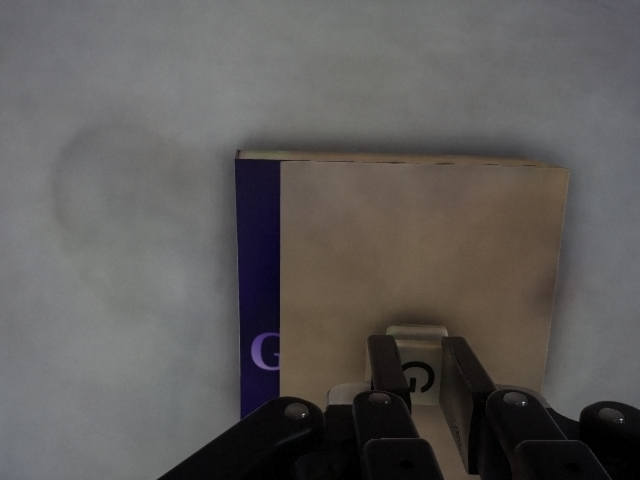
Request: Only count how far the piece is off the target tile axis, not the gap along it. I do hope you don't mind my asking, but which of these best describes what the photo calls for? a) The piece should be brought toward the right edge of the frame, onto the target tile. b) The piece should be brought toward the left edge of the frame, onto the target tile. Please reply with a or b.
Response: a

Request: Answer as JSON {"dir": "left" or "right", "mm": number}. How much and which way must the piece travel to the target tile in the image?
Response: {"dir": "right", "mm": 2.1}

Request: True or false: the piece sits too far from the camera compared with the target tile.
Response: False

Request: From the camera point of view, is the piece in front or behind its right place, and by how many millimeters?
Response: In front, 1.6 mm
